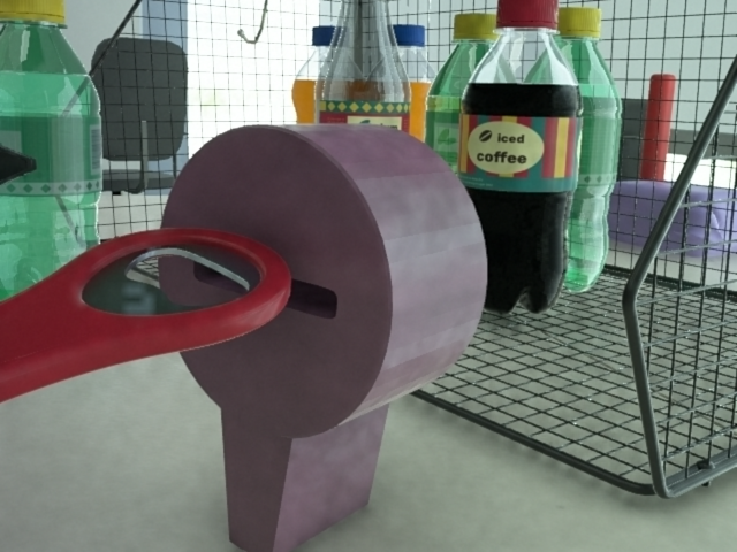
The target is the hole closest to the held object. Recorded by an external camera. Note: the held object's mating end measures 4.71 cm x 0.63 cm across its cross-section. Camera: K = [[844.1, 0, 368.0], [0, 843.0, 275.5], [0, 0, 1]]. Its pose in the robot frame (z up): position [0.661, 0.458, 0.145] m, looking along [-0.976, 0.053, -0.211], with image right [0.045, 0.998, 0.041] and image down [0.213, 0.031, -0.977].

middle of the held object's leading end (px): x=260, y=249
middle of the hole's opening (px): x=260, y=285
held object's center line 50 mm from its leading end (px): x=77, y=322
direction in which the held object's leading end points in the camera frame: [0.63, -0.31, 0.71]
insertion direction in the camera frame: [0.59, -0.15, 0.79]
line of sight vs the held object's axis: 51°
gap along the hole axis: 3.2 mm
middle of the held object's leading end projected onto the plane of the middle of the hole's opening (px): x=269, y=247

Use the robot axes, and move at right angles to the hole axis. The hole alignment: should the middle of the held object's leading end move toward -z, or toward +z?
-z

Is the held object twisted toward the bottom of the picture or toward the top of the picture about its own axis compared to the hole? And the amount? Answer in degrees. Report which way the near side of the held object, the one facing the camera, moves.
down, 8°

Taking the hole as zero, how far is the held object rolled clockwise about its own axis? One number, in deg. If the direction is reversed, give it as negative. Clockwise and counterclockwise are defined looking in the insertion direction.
8

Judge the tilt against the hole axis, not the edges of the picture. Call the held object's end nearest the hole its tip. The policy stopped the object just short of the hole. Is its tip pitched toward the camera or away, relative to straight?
Its tip is pitched toward the camera.

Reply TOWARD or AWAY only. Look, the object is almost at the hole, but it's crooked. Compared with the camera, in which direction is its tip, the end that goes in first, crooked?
TOWARD

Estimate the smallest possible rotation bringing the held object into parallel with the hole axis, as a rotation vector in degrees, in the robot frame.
[-6, -8, 3]

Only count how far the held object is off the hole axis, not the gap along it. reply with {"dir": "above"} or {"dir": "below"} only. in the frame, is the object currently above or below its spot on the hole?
{"dir": "above"}

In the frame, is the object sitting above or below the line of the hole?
Above

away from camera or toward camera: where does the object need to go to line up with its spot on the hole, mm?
away from camera, 5.4 mm

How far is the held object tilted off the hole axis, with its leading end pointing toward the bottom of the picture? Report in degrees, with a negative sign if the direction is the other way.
-9

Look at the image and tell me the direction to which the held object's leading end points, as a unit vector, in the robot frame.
[-0.73, 0.66, 0.18]
